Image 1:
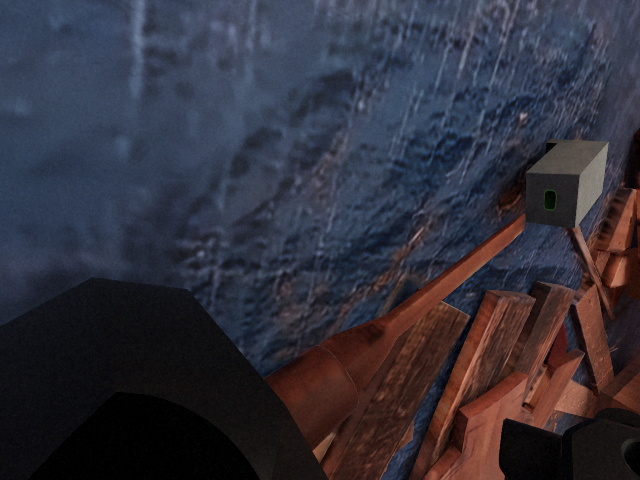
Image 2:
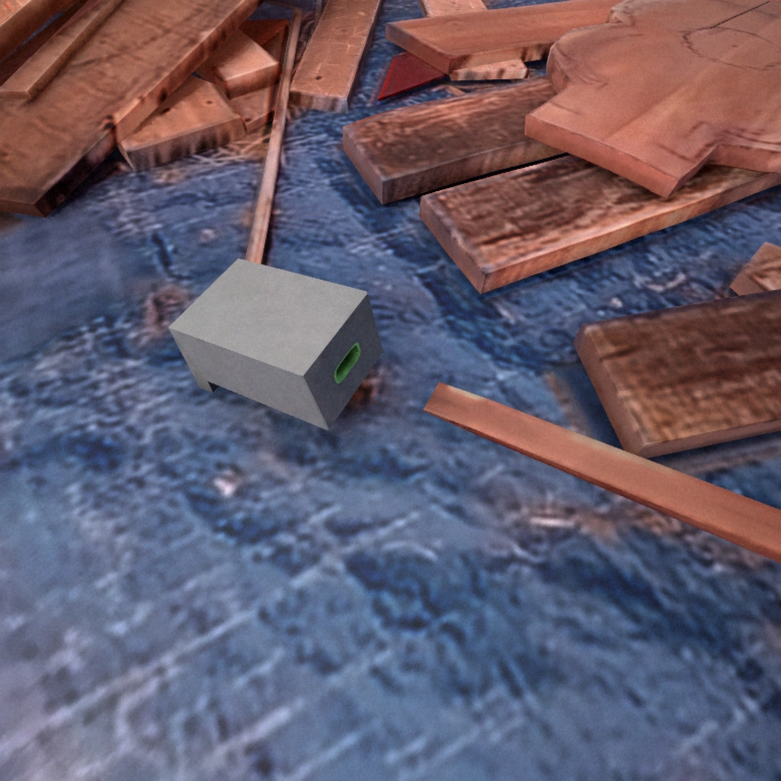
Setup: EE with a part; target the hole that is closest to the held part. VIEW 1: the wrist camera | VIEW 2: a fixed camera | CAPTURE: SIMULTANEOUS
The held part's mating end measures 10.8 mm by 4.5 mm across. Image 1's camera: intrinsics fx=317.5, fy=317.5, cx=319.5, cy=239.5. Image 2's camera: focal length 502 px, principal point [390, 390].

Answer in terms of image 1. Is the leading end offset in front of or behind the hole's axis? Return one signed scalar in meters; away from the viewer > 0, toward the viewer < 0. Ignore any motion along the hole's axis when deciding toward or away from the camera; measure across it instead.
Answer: +0.002
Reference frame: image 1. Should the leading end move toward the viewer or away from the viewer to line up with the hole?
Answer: Toward
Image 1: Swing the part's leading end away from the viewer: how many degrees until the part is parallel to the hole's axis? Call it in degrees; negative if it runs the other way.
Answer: +5
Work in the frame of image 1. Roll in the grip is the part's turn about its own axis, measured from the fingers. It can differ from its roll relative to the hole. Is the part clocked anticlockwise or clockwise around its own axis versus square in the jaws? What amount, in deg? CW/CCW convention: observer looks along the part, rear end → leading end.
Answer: 0 degrees
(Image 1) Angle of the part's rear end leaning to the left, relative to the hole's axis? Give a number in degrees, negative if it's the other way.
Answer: +7
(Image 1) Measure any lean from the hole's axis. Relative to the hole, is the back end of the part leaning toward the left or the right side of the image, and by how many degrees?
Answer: Toward the left side, 7 degrees
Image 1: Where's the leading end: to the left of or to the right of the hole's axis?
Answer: Left
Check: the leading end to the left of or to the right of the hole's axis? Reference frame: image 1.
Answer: Left
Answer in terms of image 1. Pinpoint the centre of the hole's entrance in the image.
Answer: [549, 200]
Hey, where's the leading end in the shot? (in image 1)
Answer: [524, 221]
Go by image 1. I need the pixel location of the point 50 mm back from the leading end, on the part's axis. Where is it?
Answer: [465, 266]
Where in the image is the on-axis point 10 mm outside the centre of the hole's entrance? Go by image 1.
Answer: [543, 207]
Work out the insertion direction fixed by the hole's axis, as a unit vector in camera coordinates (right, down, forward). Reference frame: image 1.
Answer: [0.73, -0.49, 0.48]
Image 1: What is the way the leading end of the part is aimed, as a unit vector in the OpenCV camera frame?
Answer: [0.81, -0.46, 0.36]
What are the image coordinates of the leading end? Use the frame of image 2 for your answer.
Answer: [431, 396]
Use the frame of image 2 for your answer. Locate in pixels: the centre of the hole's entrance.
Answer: [347, 363]
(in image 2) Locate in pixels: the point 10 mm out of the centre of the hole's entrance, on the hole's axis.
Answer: [376, 372]
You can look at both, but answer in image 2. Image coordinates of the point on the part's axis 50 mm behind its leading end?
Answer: [615, 472]
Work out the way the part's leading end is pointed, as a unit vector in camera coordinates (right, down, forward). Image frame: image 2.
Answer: [-0.88, -0.37, 0.29]
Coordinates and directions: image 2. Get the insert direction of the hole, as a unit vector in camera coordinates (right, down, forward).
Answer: [-0.86, -0.30, 0.42]
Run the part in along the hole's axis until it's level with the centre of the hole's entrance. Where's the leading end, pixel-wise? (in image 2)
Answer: [351, 369]
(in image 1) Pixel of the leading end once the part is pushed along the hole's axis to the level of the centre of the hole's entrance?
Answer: [542, 200]
